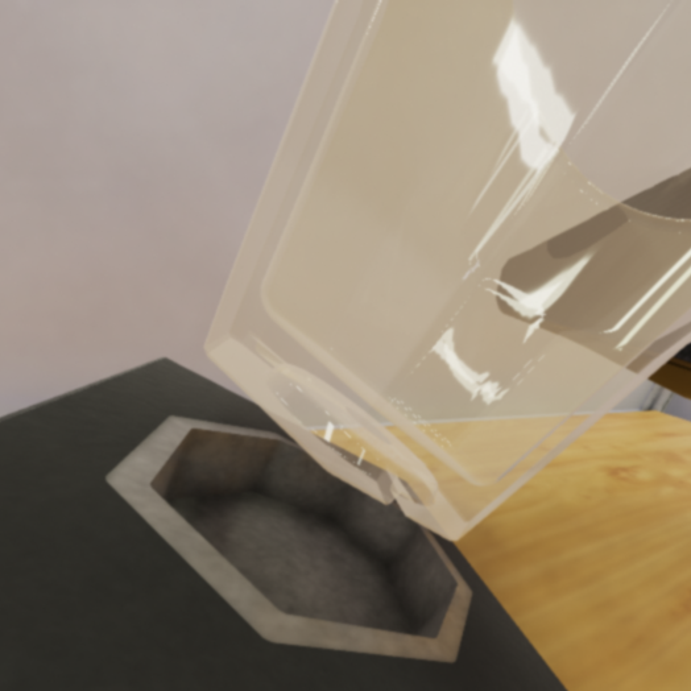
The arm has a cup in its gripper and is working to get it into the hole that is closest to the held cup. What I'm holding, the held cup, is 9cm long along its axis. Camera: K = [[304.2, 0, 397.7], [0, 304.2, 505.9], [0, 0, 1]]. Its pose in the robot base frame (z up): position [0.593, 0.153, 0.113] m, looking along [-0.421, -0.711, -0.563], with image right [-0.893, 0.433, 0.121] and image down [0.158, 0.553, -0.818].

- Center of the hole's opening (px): x=336, y=512
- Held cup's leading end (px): x=359, y=439
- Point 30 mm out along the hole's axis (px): x=405, y=402
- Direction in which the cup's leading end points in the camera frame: [-0.63, 0.73, 0.26]
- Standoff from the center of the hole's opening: 17.6 mm
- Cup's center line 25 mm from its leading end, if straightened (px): x=420, y=336
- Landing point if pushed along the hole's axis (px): x=322, y=499
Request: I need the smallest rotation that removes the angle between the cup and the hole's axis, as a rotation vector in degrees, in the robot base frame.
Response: [3, 5, 1]
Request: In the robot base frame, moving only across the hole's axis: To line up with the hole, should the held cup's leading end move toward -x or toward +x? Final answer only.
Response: -x
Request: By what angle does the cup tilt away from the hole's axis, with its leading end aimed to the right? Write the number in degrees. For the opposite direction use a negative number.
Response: -6
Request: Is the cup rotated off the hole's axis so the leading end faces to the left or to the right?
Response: Left
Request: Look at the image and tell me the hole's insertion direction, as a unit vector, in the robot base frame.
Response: [0.49, 0.00, -0.87]
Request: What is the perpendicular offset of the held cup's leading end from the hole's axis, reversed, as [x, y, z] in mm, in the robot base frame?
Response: [-2.3, 4.4, -1.3]
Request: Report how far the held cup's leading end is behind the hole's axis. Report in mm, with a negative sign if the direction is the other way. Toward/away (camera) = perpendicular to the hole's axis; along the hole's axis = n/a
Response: 2.4
